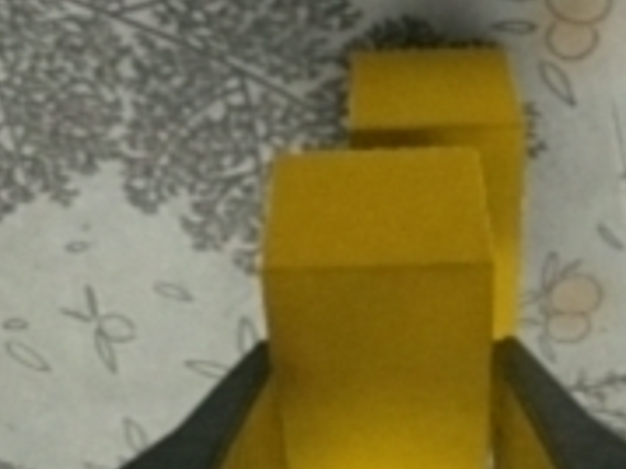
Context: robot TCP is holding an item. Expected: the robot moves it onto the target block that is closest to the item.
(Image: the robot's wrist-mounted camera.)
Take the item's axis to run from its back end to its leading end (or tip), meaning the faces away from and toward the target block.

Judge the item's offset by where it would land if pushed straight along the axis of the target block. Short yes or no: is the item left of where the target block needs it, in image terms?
Yes
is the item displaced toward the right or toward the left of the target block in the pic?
toward the left
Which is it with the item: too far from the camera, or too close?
Too close to the camera, 4.1 mm.
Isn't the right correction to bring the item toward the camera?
No
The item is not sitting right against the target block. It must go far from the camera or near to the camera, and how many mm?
Far from the camera, by 4.1 mm.
